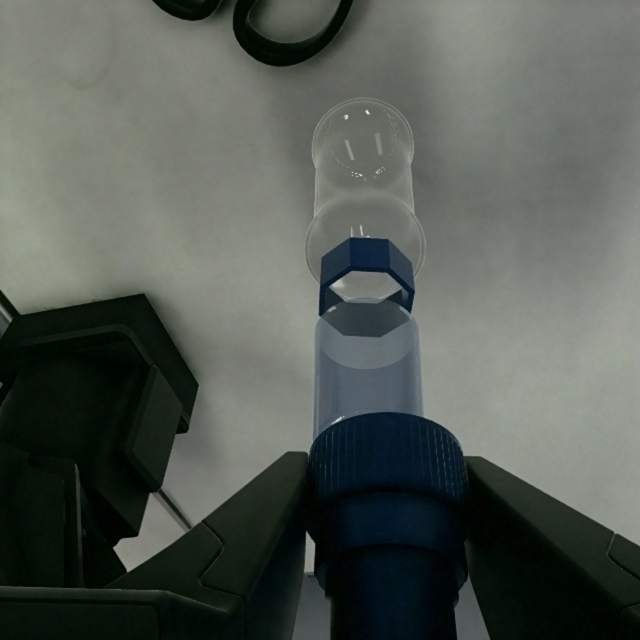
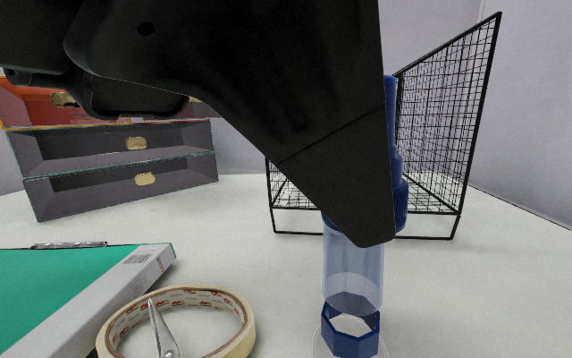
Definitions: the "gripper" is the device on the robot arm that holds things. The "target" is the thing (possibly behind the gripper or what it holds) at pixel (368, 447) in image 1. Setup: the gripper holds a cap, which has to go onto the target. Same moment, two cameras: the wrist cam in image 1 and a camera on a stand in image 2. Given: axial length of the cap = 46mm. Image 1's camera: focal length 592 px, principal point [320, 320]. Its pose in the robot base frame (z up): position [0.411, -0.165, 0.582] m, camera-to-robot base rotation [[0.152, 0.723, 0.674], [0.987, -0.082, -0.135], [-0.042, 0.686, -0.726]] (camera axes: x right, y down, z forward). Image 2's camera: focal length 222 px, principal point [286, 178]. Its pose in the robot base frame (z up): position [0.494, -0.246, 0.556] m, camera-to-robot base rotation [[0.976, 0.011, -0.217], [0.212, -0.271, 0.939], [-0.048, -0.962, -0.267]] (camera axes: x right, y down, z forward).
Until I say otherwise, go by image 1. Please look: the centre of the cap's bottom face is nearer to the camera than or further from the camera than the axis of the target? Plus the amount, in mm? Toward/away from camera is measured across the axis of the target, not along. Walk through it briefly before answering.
Image 1: leading end at [385, 459], target at [368, 447]
Image 2: leading end at [361, 217], target at [353, 223]
Let g be the gap along the axis, d the offset away from image 1's camera, and s the offset to the right in image 1
s ≈ 2.9 mm
In image 1 it looks 2.2 mm out along the axis: 0.82 g + 0.57 d - 0.01 s = 2.2
In image 2 it looks 2.6 mm across the axis (right is positive): 1.0 d - 0.02 s = 2.6
Solving: g = 0.9 mm, d = 2.7 mm
Answer: 2.7 mm further
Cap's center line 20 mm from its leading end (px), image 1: [389, 567]
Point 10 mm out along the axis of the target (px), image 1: [369, 497]
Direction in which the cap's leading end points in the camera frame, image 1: [0.04, -0.67, 0.74]
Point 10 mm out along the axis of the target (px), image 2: [354, 195]
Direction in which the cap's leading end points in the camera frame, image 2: [0.07, 0.96, 0.26]
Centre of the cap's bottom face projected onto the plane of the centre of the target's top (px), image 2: [361, 220]
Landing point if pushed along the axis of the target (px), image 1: [384, 455]
